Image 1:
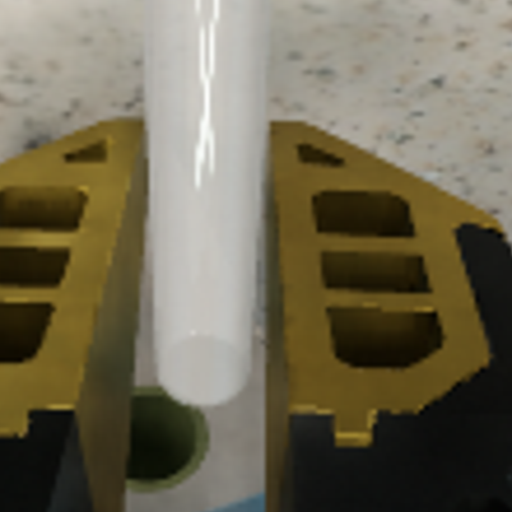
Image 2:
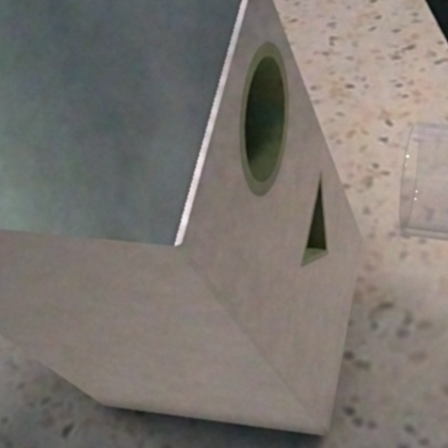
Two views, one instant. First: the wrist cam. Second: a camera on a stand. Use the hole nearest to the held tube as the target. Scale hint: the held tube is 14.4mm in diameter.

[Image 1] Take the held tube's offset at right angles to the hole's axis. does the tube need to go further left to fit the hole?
yes
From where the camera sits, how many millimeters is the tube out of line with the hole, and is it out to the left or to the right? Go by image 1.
9.4 mm, to the right
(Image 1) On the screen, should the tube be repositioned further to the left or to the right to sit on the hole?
It should be repositioned further to the left.
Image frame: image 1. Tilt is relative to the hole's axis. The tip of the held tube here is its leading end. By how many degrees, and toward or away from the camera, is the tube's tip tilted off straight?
3 degrees, toward the camera.
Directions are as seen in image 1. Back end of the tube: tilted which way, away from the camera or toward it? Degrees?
Away from the camera, 3°
